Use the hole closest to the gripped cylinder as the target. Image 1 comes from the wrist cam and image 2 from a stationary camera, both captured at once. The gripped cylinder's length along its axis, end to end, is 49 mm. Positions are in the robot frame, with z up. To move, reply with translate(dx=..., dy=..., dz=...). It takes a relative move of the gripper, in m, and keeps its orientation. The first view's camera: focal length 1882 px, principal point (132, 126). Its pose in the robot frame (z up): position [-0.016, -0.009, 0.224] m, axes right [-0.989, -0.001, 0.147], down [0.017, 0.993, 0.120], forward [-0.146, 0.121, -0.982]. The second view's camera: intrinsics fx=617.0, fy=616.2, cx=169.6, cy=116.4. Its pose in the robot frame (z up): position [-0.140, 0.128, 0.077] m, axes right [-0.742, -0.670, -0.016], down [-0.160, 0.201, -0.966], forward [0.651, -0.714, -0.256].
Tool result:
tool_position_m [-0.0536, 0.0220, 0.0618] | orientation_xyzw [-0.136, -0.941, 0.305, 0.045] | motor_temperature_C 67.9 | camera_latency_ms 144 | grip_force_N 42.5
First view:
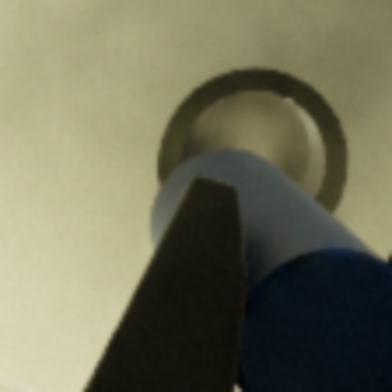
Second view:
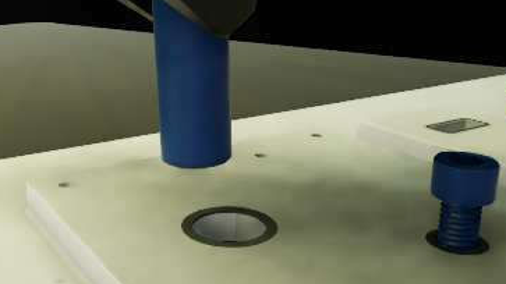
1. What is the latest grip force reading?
42.5 N
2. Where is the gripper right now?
[-0.0536, 0.0220, 0.0618]
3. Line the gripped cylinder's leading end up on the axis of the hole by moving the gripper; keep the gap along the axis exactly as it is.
translate(dx=-0.0066, dy=-0.0037, dz=0.0000)
